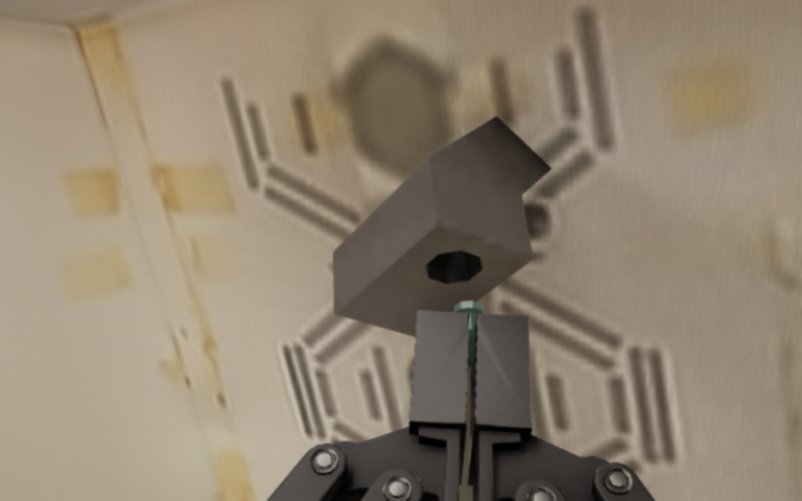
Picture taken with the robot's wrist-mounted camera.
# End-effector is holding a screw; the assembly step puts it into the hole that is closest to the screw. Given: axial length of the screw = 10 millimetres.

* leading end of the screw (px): (468, 304)
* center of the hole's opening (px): (453, 267)
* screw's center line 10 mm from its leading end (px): (471, 363)
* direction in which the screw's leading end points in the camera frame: [0.00, -0.87, 0.50]
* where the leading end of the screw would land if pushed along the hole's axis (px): (463, 267)
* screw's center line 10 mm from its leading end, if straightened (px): (475, 361)
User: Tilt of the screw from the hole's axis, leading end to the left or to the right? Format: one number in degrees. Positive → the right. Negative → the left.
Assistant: 4
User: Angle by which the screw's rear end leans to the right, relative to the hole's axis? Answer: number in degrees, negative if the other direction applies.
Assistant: -4
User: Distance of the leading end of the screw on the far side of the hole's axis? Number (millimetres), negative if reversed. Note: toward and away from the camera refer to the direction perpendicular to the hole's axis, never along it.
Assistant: 0.3
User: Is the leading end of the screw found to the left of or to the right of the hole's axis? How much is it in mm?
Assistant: 1.6 mm right
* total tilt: 6°
